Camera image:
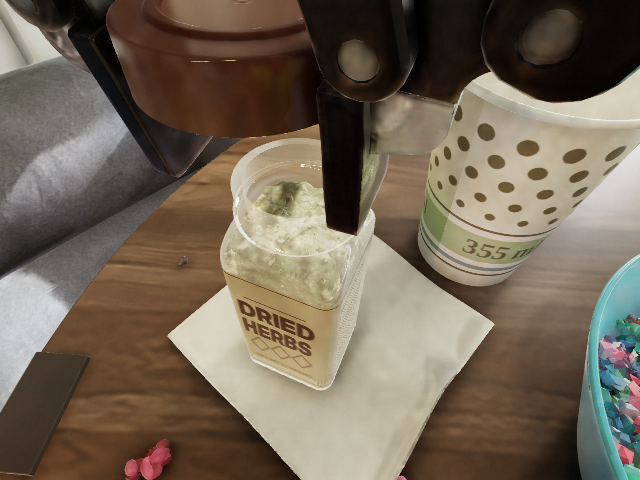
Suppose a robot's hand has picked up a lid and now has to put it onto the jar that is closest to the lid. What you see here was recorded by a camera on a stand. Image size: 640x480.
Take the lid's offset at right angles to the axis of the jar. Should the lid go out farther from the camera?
Yes
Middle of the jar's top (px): (298, 177)
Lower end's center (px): (251, 72)
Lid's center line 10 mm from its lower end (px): (244, 16)
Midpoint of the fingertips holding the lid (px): (271, 176)
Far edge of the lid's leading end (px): (252, 28)
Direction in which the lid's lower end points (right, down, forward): [-0.02, 0.65, 0.76]
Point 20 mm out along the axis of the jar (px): (296, 112)
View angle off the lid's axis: 65°
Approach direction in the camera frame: [-0.02, 0.64, 0.76]
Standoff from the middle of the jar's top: 33.6 mm
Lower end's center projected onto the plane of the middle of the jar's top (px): (267, 197)
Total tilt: 0°
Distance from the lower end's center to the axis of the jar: 11.7 mm
